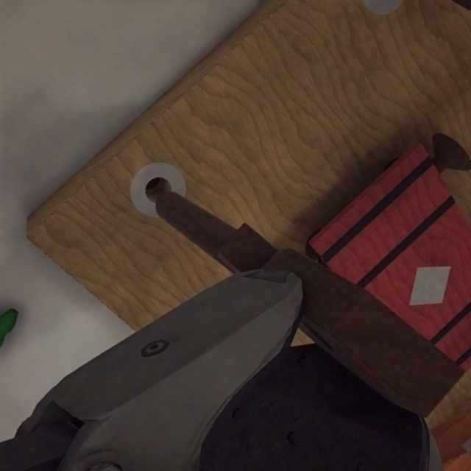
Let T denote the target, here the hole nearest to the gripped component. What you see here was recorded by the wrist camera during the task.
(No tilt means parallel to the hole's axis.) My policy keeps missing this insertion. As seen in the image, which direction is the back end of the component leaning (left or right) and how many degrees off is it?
Right, 6 degrees
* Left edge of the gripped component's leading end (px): (154, 205)
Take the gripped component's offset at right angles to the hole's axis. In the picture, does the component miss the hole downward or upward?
It misses upward in the picture.
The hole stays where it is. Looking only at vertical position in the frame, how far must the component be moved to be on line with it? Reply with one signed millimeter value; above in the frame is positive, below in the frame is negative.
-2 mm
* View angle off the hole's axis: 19°
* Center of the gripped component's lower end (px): (166, 203)
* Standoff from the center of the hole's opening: 28 mm
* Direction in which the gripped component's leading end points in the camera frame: [-0.43, -0.27, 0.86]
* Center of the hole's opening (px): (158, 190)
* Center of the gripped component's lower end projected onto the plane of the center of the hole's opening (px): (151, 185)
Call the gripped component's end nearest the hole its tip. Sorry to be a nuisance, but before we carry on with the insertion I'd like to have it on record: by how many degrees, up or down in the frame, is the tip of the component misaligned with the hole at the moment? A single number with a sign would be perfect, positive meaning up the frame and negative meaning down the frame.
-2°
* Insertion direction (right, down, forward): [-0.33, -0.32, 0.89]
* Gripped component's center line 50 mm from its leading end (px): (220, 240)
